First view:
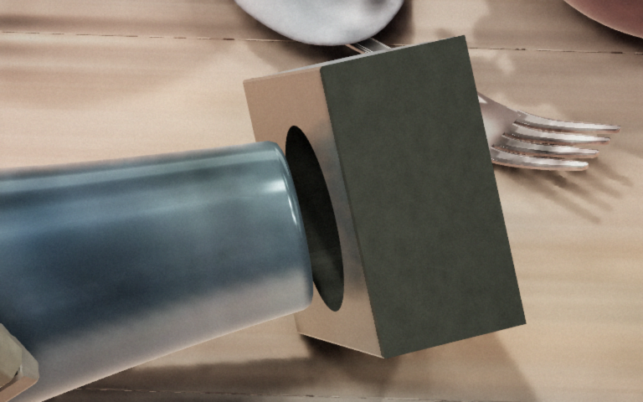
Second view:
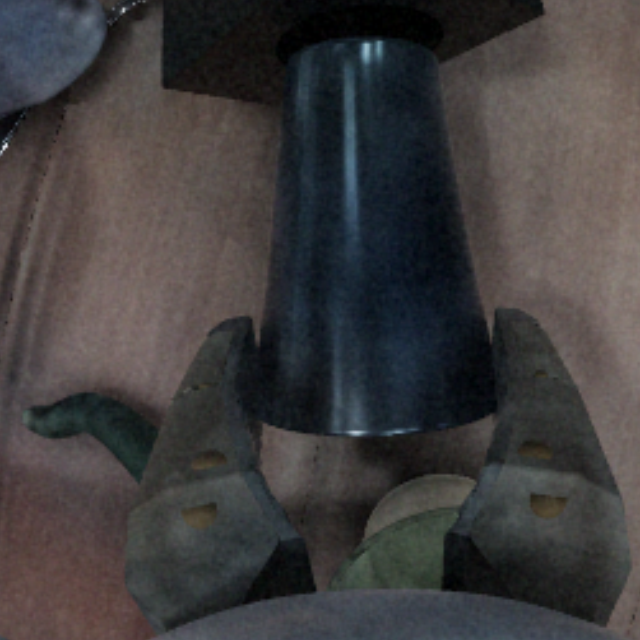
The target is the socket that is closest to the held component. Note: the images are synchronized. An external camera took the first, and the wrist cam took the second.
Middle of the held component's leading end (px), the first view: (296, 223)
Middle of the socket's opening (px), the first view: (313, 218)
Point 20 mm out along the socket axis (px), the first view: (245, 234)
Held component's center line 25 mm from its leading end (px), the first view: (208, 241)
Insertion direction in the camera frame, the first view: [0.95, -0.22, 0.22]
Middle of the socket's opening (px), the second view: (359, 45)
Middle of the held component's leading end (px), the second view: (362, 60)
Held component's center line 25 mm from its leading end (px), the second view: (364, 137)
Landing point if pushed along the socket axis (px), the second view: (360, 45)
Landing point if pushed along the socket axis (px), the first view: (314, 219)

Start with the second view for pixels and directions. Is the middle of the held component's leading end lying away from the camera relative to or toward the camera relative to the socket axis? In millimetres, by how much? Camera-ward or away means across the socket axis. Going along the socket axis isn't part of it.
0.1 mm toward

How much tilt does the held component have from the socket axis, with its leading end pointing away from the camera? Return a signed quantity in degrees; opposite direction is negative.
-4

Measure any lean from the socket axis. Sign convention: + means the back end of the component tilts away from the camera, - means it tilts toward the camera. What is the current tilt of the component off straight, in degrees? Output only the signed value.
+4

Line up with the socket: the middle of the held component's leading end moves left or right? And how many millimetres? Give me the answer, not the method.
0.1 mm left

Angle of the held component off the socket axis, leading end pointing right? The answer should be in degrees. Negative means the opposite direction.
+5

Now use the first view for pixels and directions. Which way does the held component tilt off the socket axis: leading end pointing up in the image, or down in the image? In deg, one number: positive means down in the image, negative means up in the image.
+1

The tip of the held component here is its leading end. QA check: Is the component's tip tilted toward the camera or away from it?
The tip is tilted 7° toward the camera.

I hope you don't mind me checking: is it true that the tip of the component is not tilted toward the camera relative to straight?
No
